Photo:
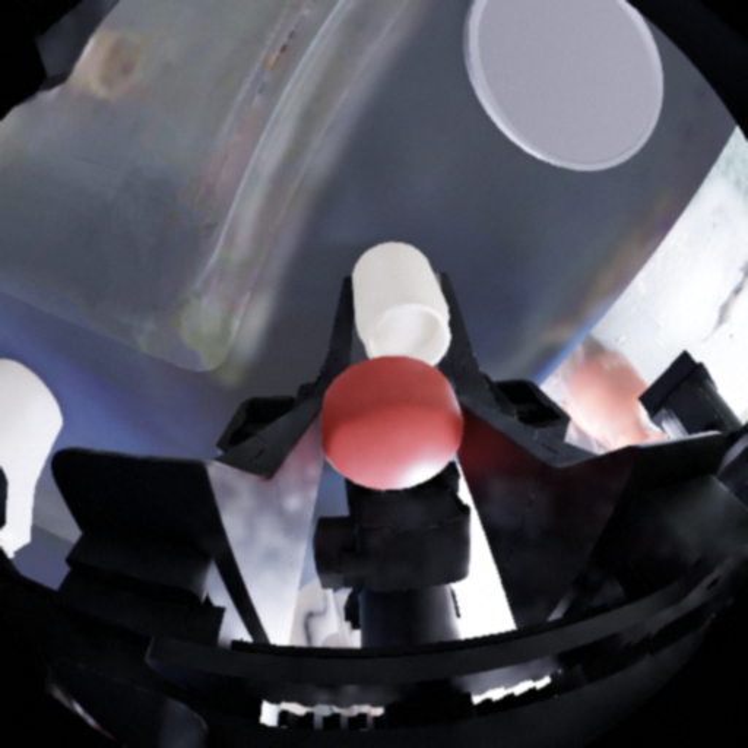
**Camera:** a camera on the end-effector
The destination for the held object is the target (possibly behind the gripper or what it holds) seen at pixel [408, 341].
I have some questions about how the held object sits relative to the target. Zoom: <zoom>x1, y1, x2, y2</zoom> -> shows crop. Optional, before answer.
<zoom>230, 250, 500, 520</zoom>
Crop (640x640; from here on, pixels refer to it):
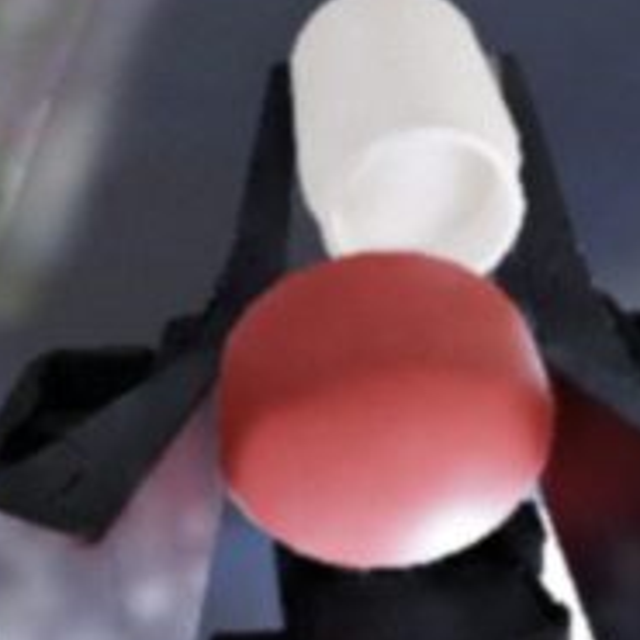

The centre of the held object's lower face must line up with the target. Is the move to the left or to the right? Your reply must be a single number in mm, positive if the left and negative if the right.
-11

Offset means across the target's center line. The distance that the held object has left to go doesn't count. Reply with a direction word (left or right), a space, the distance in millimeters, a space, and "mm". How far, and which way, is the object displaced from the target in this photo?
left 11 mm

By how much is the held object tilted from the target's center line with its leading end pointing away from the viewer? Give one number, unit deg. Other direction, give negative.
6

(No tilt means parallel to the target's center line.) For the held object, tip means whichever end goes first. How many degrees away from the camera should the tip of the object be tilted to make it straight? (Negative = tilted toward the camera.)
-6°

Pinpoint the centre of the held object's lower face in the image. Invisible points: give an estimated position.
[378, 385]

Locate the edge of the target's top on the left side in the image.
[321, 237]

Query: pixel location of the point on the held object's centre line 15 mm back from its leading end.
[389, 468]

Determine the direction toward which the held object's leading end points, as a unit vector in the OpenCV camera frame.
[-0.06, -0.57, 0.82]

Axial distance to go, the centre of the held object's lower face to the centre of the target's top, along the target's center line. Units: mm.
37 mm

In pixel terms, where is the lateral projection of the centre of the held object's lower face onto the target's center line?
[461, 378]

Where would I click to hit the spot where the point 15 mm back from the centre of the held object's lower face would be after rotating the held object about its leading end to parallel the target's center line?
[389, 476]

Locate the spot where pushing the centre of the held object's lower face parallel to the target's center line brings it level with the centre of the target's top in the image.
[356, 223]
